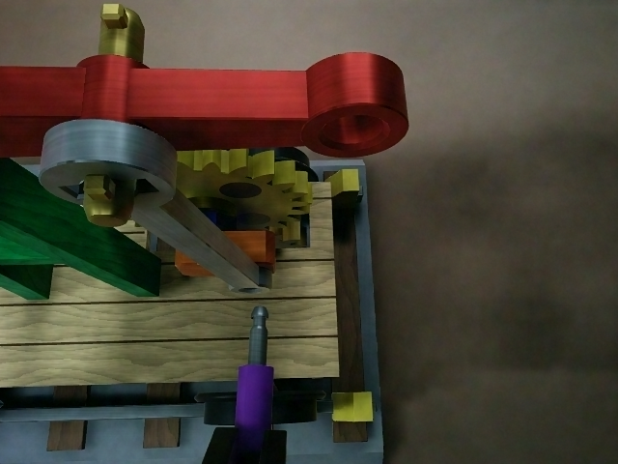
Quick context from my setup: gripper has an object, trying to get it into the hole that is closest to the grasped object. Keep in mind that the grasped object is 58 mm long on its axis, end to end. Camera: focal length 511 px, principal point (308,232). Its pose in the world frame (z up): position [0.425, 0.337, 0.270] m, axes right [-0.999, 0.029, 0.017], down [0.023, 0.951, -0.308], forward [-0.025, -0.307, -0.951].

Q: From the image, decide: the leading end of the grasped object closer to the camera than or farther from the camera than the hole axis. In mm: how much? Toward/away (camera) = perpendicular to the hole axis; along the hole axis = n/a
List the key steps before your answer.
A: Leading end at (260,307), hole at (250,290)
Gap along the axis ≈ 6.4 mm
Pushed straight in, it lands at (260,289)
Its miss has a component of 0.9 px closer to the camera
Scale that way ≈ 0.55 px/mm
Offset = 0.9 / 0.55 = 1.6 mm
Final answer: Closer, 1.6 mm

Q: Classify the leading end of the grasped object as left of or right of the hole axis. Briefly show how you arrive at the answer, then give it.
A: Leading end at (260,307), hole at (250,290)
Gap along the axis ≈ 6.4 mm
Pushed straight in, it lands at (260,289)
Its miss has a component of 10.0 px right
Scale that way ≈ 2.93 px/mm
Offset = 10.0 / 2.93 = 3.4 mm
Final answer: Right

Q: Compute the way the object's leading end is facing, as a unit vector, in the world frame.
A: [-0.05, -0.99, -0.09]

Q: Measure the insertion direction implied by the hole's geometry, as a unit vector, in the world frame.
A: [0.00, -1.00, 0.02]

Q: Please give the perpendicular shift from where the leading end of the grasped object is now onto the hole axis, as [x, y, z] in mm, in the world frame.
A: [3.5, 0.0, -1.4]

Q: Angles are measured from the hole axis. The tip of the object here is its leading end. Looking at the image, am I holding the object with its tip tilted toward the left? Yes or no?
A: No

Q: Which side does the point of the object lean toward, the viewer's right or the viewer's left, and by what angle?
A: The viewer's right, 3°
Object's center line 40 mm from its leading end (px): (252,434)
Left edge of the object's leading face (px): (252,307)
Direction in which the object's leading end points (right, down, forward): [0.02, -0.92, 0.40]
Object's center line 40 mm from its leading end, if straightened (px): (260,434)
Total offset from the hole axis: 3.8 mm
